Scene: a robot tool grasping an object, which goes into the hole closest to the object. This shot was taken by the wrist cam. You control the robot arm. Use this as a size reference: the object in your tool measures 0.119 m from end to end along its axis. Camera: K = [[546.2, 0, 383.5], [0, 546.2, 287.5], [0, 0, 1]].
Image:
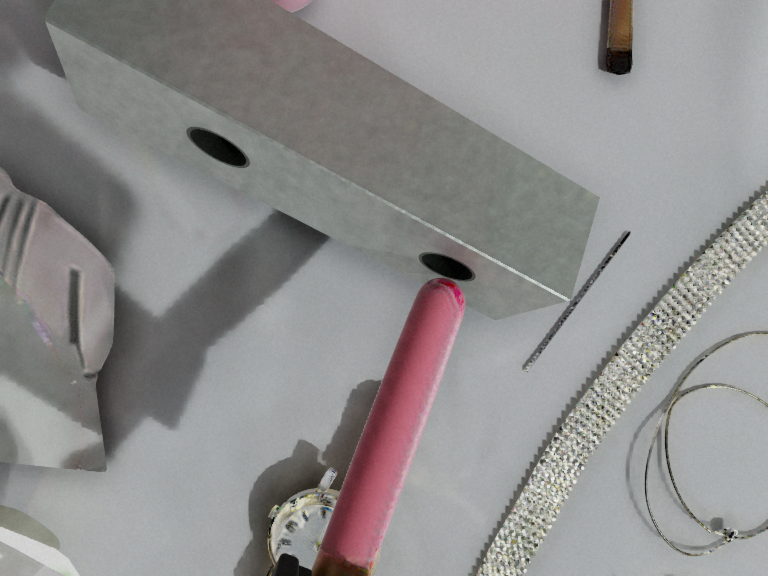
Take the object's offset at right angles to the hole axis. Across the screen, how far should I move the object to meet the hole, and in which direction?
2 mm to the left
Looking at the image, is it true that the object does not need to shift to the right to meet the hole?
Yes
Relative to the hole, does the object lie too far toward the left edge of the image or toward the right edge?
It lies too far toward the right edge.
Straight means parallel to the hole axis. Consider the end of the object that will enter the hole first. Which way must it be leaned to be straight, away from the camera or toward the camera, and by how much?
Toward the camera, 2°
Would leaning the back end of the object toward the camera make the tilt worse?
Yes
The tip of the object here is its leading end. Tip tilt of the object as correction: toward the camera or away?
As correction, the tip should be tilted 2° toward the camera.
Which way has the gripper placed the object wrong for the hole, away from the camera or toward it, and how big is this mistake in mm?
Away from the camera, 2 mm.
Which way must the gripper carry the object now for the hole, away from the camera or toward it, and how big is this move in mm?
Toward the camera, 2 mm.
